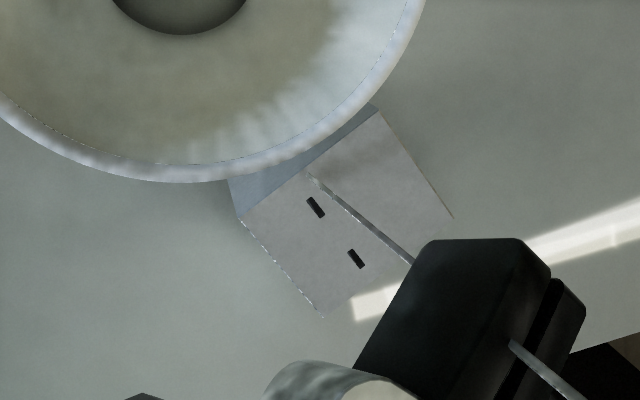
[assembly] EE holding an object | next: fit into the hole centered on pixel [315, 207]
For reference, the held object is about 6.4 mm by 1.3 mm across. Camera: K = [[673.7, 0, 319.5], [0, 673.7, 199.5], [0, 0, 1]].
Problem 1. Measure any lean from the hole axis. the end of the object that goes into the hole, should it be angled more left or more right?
right
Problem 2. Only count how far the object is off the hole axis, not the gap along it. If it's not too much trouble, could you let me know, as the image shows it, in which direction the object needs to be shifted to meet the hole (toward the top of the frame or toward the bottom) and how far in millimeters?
Toward the bottom of the frame, 9.1 mm
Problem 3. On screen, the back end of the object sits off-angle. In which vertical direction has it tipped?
Up
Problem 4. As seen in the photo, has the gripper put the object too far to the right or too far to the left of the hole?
It has put it too far to the left.
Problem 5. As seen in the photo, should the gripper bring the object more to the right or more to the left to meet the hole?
It should bring it more to the right.
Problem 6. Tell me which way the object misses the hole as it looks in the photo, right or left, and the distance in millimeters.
Left, 1.2 millimeters
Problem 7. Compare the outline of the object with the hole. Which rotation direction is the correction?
Clockwise
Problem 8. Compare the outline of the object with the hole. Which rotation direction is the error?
Counterclockwise
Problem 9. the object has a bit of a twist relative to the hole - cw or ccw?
ccw
